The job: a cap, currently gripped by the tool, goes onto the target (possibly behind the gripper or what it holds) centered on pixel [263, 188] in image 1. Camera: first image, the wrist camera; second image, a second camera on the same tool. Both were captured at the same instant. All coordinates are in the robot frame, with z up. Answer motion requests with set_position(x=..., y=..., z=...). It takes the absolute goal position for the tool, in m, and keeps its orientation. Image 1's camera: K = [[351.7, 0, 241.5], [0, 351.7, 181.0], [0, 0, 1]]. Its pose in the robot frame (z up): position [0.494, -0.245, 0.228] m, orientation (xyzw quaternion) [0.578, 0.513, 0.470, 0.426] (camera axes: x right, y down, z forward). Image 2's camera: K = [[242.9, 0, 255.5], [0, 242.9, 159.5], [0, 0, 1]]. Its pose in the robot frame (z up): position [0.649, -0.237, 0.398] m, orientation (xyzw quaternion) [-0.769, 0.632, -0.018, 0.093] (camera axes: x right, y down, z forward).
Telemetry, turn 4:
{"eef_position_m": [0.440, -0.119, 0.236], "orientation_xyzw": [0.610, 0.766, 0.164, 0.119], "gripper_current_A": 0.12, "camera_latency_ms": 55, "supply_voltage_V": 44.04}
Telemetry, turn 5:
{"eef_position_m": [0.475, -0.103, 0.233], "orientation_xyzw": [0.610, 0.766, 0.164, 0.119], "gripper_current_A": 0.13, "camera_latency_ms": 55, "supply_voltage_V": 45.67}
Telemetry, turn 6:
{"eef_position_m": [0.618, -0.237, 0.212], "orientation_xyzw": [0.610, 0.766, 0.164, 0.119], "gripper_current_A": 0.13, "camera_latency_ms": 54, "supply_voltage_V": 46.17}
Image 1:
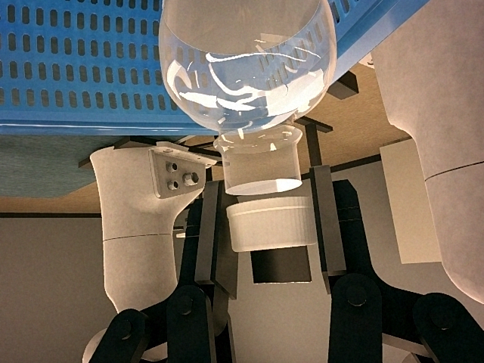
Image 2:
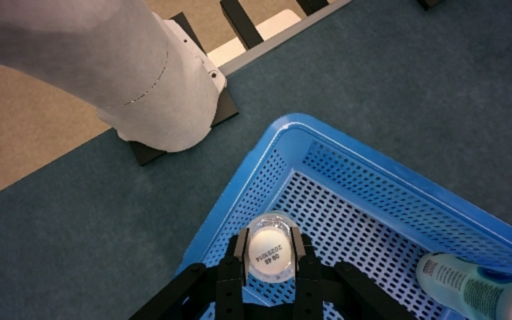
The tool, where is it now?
[0.618, -0.237, 0.212]
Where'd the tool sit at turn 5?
[0.475, -0.103, 0.233]
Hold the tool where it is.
set_position(x=0.618, y=-0.237, z=0.212)
